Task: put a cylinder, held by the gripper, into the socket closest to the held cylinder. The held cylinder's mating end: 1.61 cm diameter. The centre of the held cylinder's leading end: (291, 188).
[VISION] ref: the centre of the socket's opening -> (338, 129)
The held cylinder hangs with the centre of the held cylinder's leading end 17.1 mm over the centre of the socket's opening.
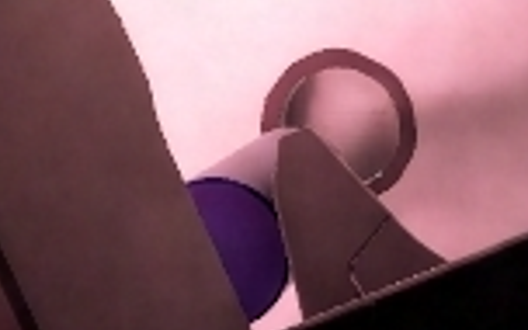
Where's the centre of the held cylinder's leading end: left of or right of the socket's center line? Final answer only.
Left

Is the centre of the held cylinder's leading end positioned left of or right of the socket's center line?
Left

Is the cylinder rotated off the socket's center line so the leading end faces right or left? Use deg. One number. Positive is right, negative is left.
1

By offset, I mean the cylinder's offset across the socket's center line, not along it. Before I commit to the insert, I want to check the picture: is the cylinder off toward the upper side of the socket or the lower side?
It's off toward the lower side in the picture.

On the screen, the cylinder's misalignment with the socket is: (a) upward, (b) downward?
(b) downward

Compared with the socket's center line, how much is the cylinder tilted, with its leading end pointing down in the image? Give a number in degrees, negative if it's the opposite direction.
0
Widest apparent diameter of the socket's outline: 124 px
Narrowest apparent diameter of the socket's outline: 120 px
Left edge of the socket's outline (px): (277, 128)
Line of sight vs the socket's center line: 9°
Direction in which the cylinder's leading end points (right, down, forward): [0.12, 0.00, 0.99]
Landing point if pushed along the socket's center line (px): (310, 172)
